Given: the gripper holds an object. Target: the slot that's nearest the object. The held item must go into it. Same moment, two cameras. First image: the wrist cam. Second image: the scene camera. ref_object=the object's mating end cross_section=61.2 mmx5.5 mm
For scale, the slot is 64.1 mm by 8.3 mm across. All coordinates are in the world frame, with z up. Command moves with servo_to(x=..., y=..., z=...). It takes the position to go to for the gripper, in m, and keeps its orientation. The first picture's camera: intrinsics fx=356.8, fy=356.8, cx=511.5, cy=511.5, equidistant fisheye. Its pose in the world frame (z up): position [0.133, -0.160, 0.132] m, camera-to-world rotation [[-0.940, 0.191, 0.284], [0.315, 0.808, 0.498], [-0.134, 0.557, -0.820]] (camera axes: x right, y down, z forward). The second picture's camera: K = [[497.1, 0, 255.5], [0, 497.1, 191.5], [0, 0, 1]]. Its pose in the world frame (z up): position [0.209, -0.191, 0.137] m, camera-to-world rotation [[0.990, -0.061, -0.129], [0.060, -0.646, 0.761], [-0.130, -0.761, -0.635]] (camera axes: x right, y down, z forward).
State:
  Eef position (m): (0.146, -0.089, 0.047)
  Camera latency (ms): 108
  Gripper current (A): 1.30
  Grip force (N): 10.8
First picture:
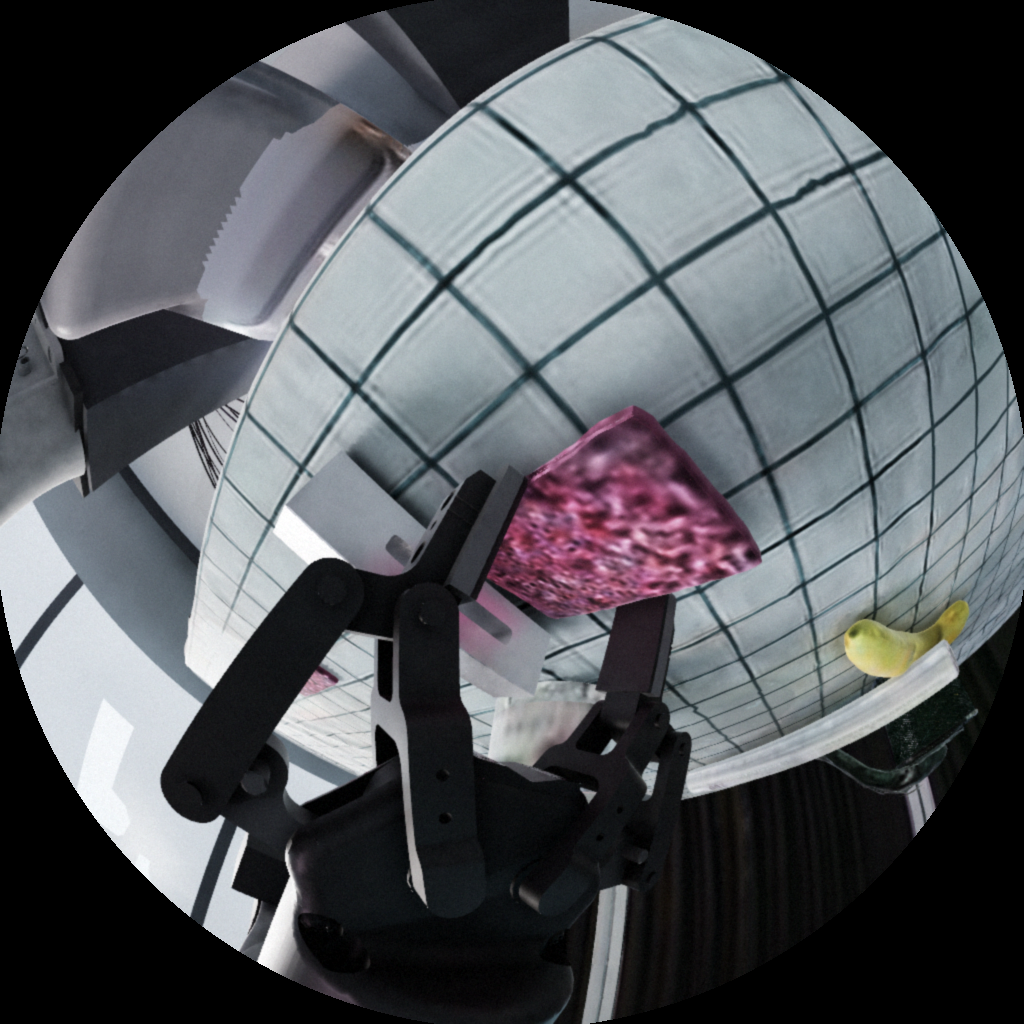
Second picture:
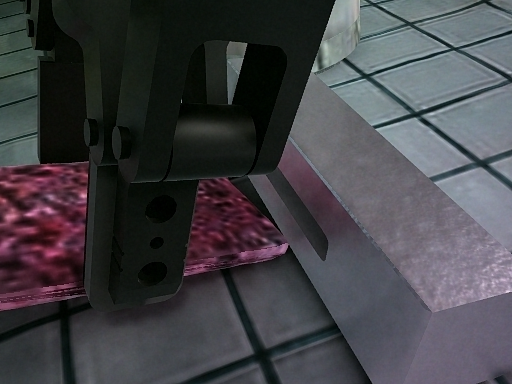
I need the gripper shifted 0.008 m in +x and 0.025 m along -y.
servo_to(x=0.154, y=-0.114, z=0.047)

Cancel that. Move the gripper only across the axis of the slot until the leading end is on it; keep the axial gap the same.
servo_to(x=0.155, y=-0.101, z=0.062)
